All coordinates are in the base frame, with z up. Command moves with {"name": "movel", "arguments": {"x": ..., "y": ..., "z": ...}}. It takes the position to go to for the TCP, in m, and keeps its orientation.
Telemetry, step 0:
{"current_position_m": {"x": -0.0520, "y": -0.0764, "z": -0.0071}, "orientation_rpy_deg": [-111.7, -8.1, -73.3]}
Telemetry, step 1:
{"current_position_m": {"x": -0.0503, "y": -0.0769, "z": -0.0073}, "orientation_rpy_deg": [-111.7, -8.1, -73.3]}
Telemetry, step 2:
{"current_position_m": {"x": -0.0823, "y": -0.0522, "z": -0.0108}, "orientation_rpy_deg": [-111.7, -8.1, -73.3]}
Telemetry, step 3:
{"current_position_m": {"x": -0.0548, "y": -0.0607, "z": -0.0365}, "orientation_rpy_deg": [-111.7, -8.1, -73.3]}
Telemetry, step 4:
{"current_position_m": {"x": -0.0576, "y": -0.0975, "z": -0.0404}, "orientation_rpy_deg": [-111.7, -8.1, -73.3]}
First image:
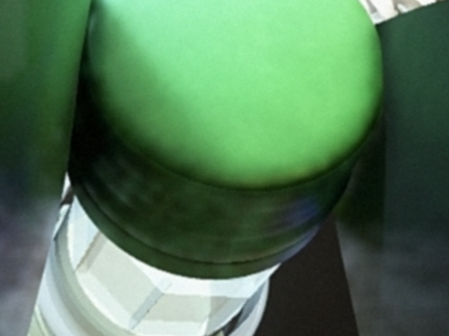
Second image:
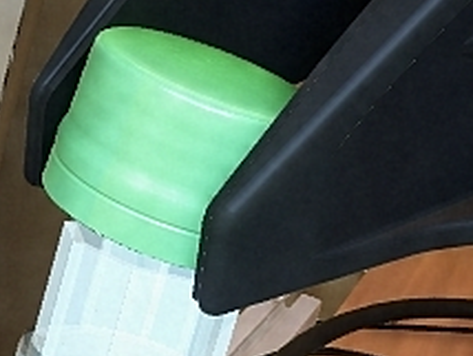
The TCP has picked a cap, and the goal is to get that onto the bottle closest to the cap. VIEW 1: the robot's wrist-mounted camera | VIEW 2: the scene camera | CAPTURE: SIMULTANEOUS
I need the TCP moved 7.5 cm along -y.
{"name": "movel", "arguments": {"x": -0.0576, "y": -0.1725, "z": -0.0404}}
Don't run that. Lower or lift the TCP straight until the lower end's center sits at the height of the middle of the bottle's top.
{"name": "movel", "arguments": {"x": -0.0576, "y": -0.0975, "z": -0.0446}}
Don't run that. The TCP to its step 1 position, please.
{"name": "movel", "arguments": {"x": -0.0503, "y": -0.0769, "z": -0.0073}}
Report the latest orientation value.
[-111.7, -8.1, -73.3]
